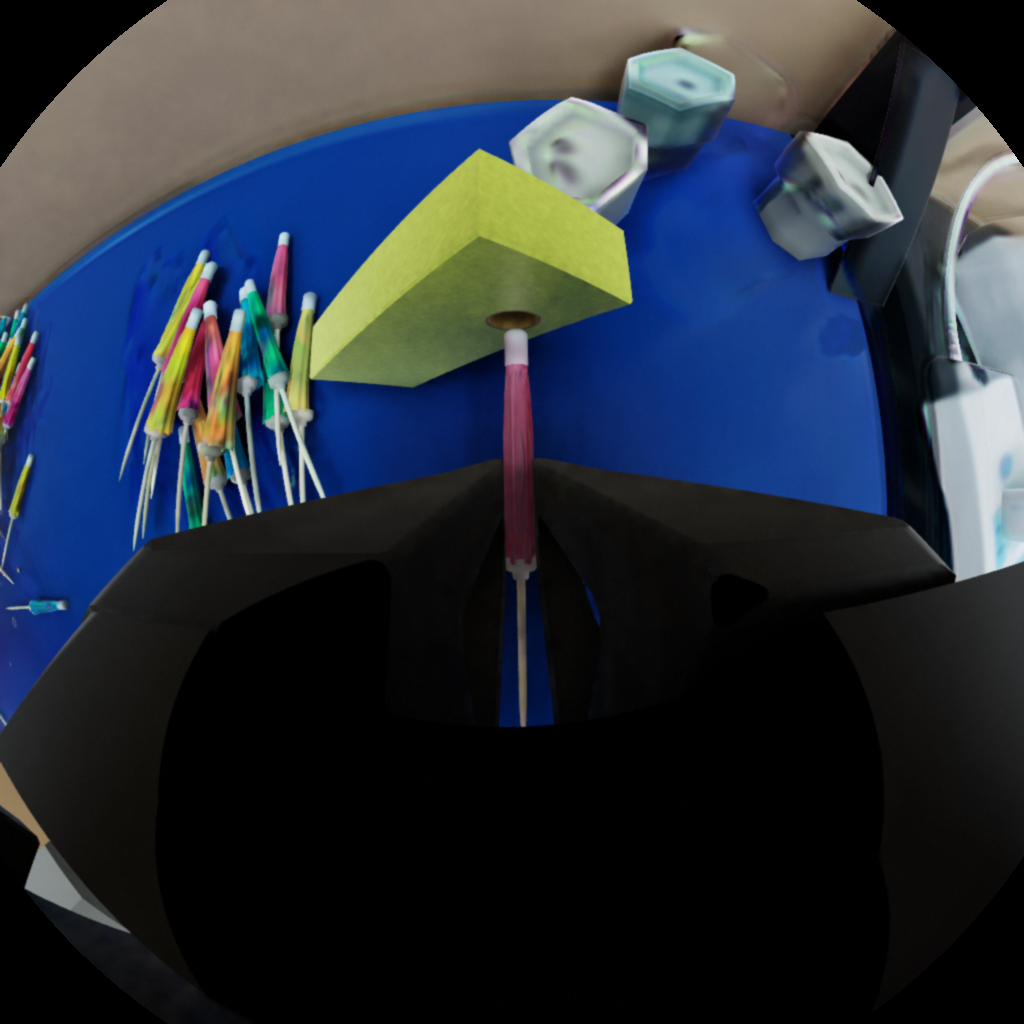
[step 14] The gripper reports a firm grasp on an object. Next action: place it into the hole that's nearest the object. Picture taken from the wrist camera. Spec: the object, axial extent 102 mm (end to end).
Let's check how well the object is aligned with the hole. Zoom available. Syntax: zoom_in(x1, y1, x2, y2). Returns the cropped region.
zoom_in(440, 290, 620, 470)
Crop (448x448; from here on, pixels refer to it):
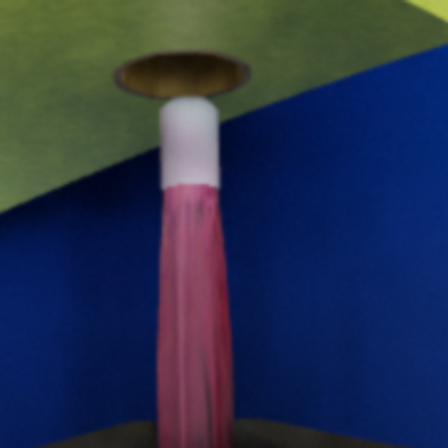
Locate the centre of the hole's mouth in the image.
[182, 76]
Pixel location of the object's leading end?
[188, 99]
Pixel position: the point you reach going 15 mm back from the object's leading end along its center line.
[192, 264]
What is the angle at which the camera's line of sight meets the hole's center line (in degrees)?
68 deg
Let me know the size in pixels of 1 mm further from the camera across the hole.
4.2
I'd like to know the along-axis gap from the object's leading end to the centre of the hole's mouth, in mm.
1.6 mm
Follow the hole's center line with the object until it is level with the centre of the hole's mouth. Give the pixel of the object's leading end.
[188, 82]
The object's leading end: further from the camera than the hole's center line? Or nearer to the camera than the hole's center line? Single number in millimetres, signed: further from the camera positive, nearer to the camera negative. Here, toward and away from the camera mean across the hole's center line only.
1.7
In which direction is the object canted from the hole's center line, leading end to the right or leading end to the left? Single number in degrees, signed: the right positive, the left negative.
0
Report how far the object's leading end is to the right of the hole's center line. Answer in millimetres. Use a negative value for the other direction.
0.5
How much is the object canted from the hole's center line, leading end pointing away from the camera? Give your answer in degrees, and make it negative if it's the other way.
-5
